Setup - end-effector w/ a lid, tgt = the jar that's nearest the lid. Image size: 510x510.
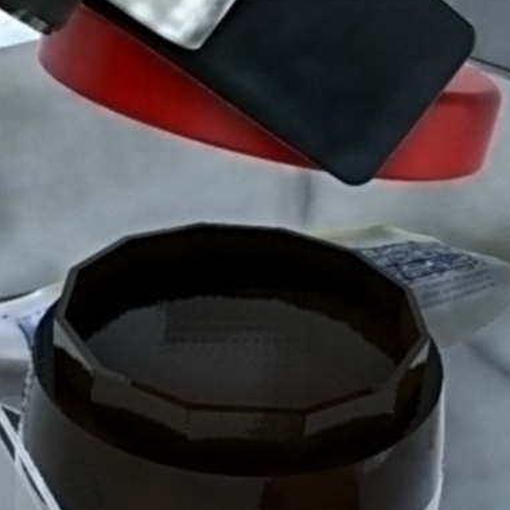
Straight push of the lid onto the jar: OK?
Not yet. Tilt the lid's top 8° to the left and 6° toward the viewer, pivoting on its leading end. Then slide it straight on.
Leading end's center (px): (264, 101)
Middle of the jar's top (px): (244, 301)
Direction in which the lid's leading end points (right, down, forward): [-0.24, 0.94, 0.26]
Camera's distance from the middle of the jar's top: 14.6 cm
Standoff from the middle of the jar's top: 32.4 mm
